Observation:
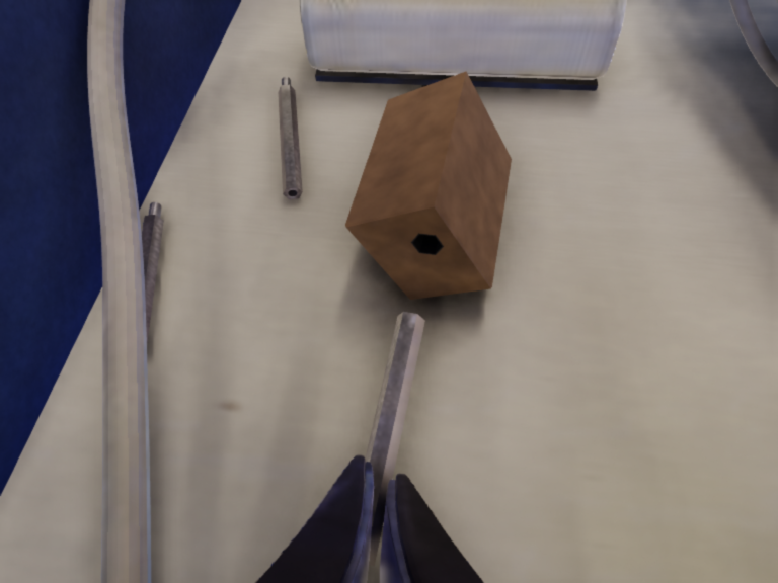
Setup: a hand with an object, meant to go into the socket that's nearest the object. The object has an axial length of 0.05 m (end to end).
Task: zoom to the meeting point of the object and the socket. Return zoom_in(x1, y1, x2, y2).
zoom_in(260, 170, 580, 490)
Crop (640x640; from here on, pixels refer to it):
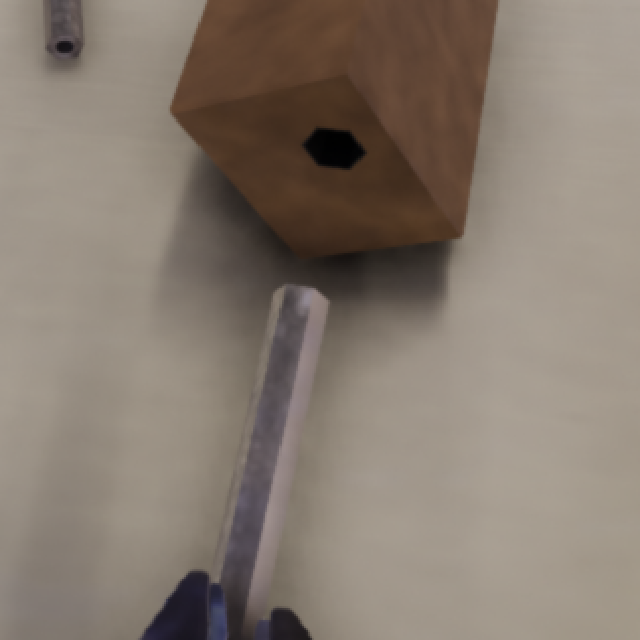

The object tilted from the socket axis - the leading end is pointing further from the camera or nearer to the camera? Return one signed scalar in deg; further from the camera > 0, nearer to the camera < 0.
-8.0

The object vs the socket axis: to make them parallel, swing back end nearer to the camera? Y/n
yes

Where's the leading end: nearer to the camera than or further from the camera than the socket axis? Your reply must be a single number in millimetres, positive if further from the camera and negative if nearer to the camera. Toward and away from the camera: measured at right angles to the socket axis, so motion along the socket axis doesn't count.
0.5
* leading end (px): (302, 296)
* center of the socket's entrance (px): (333, 148)
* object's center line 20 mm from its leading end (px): (258, 496)
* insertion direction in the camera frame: [0.22, -0.82, 0.52]
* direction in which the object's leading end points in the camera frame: [0.21, -0.89, 0.40]
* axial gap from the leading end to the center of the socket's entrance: 18.1 mm
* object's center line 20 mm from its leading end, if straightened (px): (257, 487)
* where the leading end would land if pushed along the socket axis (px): (335, 152)
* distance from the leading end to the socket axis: 0.6 mm
